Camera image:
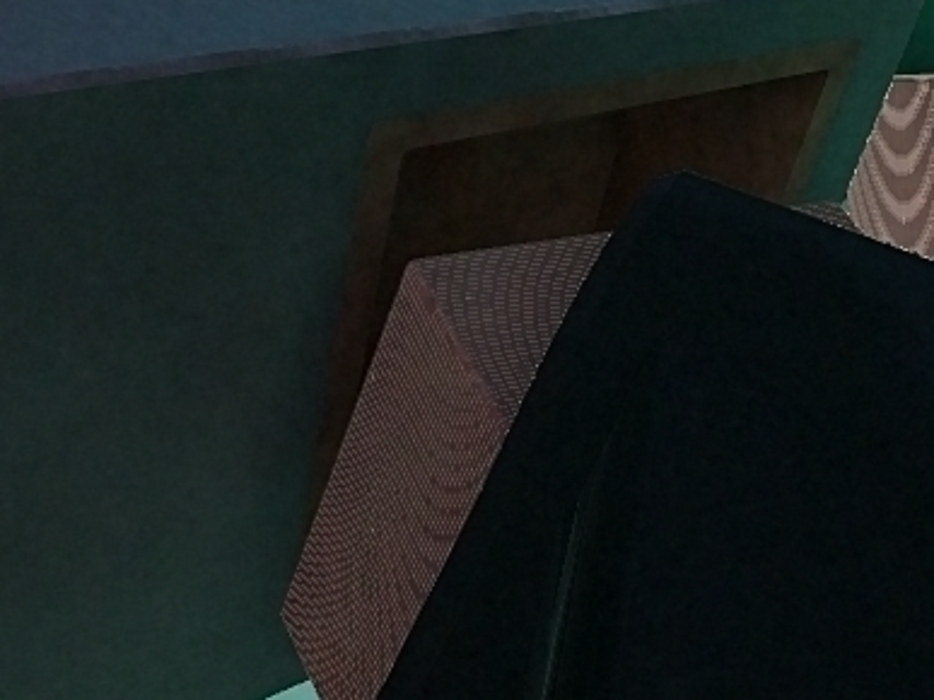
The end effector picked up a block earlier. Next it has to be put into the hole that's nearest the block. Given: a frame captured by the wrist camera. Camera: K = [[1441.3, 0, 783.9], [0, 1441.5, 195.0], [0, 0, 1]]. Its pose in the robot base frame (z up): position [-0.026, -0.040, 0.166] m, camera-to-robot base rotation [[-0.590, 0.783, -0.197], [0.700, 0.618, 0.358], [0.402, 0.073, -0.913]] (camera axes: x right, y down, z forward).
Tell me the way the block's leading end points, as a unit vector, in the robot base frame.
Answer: [-0.31, -0.62, -0.72]
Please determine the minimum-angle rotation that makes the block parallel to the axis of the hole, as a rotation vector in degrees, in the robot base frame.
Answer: [1, -5, 4]
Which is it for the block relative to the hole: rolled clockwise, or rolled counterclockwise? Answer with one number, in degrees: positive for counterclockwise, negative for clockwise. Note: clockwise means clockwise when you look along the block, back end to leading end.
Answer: -4
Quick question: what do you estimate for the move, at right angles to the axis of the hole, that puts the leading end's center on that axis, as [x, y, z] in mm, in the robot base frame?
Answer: [-4.4, 4.0, -2.2]
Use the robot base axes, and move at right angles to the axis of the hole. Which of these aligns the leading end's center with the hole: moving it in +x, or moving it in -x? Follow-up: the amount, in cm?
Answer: 0.44 cm -x
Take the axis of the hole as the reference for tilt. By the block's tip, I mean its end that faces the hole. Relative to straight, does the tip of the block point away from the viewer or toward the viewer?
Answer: toward
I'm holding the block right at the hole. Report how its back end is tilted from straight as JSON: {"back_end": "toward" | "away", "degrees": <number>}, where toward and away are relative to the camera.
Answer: {"back_end": "away", "degrees": 2}
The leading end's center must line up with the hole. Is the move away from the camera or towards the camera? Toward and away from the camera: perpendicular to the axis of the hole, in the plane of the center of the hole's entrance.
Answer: away
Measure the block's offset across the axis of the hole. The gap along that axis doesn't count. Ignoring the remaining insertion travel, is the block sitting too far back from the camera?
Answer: No.
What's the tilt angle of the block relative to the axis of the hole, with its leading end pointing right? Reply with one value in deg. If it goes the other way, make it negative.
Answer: 6
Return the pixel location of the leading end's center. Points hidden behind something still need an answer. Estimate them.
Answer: [561, 401]
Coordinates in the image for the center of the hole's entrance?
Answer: [583, 307]
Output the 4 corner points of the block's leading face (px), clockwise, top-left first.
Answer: [405, 257], [838, 196], [663, 495], [276, 612]
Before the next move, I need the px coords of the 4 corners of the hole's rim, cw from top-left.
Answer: [402, 150], [831, 68], [701, 410], [327, 553]
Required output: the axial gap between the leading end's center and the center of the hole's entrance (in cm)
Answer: 0.69
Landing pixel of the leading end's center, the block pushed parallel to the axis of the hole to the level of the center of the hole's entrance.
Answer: [502, 329]
